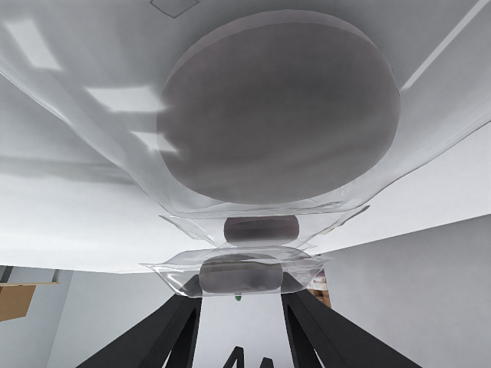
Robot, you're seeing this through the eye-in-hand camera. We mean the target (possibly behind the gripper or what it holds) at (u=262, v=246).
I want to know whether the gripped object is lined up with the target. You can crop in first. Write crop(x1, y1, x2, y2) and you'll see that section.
crop(60, 78, 350, 368)
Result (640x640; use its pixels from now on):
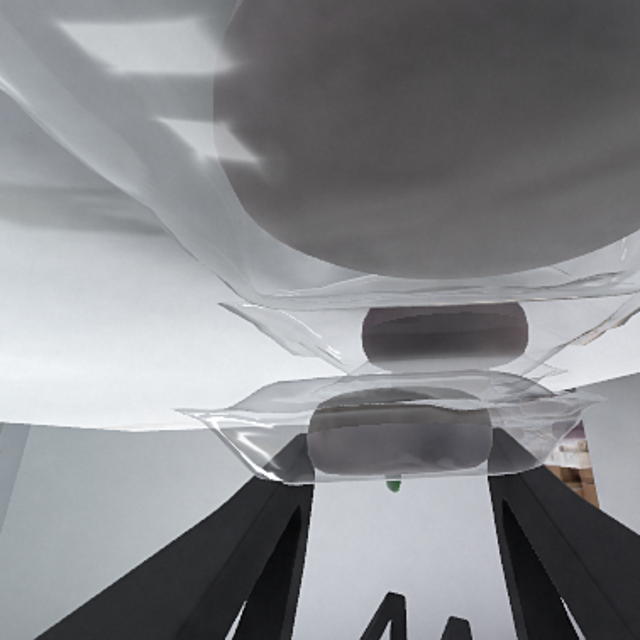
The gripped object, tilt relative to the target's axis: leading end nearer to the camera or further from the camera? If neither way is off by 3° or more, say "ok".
Further
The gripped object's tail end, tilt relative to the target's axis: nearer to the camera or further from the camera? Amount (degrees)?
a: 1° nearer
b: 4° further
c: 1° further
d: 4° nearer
d
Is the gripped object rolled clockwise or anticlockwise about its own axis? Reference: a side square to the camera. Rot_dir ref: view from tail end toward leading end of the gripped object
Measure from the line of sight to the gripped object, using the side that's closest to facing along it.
Anticlockwise
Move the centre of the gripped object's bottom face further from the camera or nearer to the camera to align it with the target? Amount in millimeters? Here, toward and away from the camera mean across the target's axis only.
Unclear from this view: probably between 2 mm nearer and 10 mm further. A closer look or another angle would help.
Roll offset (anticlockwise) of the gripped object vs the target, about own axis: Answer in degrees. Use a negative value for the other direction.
-1
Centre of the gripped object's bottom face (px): (398,391)
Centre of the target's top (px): (447,371)
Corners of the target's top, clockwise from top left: (331,359), (577,347), (524,379), (362,387)
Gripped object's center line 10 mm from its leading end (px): (399,437)
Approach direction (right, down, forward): [-0.04, -0.91, 0.42]
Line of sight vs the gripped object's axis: 80°
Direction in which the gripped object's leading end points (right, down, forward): [-0.04, -0.87, 0.48]
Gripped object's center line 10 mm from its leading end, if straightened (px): (400,437)
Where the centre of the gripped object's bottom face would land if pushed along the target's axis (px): (398,373)
